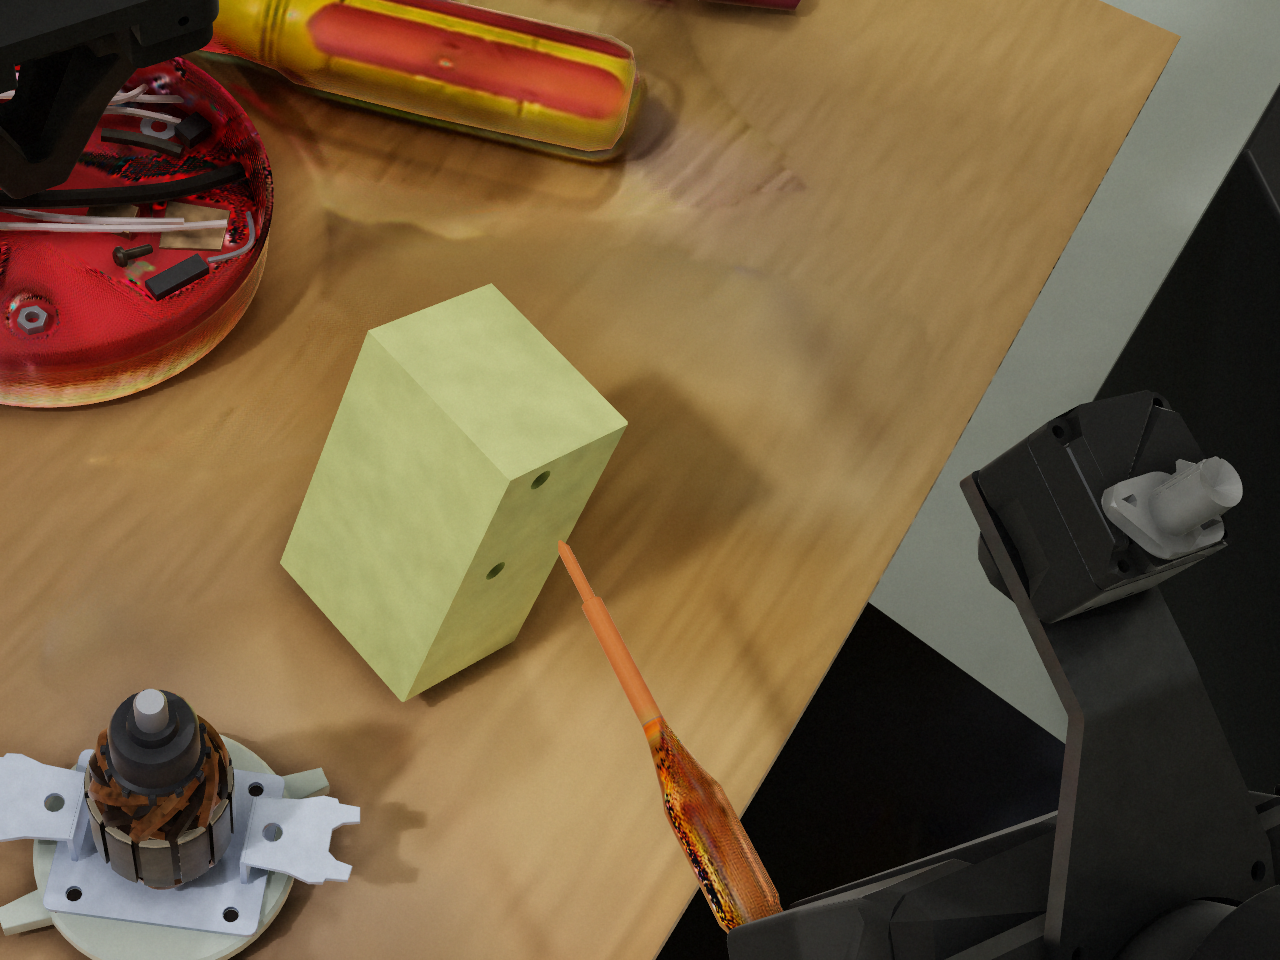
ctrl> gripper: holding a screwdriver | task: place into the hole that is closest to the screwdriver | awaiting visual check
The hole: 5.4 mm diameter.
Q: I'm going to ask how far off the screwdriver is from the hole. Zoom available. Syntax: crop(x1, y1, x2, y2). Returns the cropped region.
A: crop(480, 430, 730, 680)
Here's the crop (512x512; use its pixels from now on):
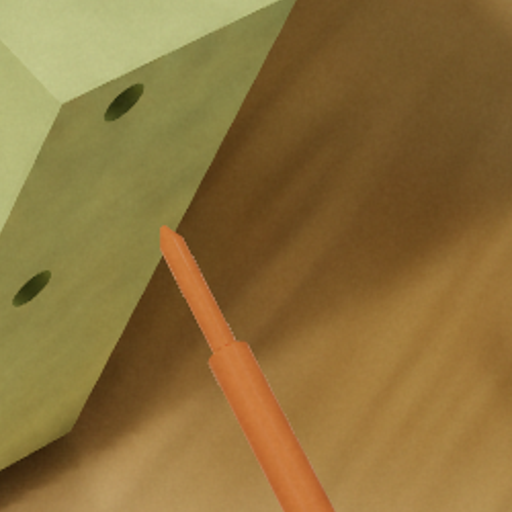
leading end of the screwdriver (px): x=163, y=227
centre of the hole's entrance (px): x=124, y=102
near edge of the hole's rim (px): x=117, y=95
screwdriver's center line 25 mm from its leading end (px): x=271, y=439
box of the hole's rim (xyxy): [103, 83, 144, 121]
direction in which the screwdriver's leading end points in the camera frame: [-0.44, -0.83, 0.33]
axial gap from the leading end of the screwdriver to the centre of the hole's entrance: 11.4 mm
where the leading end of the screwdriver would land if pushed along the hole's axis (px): x=90, y=149
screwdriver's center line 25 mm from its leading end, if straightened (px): x=326, y=400
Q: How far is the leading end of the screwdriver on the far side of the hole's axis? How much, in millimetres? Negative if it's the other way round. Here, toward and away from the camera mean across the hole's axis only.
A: 3.3
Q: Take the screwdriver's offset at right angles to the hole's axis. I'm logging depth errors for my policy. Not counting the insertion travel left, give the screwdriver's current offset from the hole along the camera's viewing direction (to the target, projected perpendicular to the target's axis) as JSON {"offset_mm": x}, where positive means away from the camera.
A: {"offset_mm": 3.3}
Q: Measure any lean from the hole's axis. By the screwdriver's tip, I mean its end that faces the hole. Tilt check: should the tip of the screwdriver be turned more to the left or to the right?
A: left
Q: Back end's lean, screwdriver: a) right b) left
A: b
